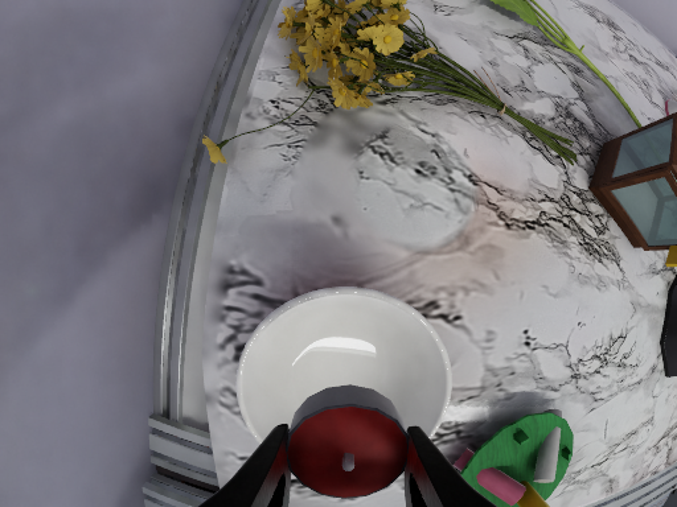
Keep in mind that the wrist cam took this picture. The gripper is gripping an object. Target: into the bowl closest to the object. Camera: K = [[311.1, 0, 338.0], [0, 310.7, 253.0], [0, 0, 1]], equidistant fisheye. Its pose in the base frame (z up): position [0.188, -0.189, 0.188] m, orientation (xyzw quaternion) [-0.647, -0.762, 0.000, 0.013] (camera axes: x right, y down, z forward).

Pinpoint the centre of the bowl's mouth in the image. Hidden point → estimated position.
(345, 397)
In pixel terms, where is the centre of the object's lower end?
(346, 433)
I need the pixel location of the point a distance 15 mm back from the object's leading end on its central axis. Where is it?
(348, 458)
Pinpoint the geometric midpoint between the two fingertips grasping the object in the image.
(347, 440)
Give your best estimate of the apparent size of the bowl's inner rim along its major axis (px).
206
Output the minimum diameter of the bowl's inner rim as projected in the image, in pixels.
182
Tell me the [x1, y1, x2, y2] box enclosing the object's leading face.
[291, 385, 402, 473]
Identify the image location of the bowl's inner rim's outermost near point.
(336, 293)
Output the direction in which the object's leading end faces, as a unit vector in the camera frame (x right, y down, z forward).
[0.00, 0.01, 1.00]
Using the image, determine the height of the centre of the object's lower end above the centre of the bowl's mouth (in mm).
58.3
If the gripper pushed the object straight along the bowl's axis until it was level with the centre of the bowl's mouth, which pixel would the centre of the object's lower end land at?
(341, 374)
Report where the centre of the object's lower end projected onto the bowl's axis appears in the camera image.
(351, 463)
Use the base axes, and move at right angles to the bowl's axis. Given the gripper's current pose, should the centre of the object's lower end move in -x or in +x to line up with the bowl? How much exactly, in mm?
13.1 mm +x
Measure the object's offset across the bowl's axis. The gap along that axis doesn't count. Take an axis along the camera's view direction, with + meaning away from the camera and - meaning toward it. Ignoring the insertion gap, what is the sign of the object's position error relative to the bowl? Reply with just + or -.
-
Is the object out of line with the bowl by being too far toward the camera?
Yes
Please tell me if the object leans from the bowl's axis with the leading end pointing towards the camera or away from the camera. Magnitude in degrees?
0 deg
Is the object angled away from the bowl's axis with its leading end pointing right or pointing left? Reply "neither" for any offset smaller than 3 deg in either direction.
neither
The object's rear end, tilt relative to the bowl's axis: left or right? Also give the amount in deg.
1 deg left
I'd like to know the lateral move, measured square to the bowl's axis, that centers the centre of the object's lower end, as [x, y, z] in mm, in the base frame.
[13.1, 4.1, 0.0]
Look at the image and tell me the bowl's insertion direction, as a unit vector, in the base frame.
[0.00, 0.00, -1.00]
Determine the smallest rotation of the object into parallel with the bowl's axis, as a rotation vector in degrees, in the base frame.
[-1, -1, 0]
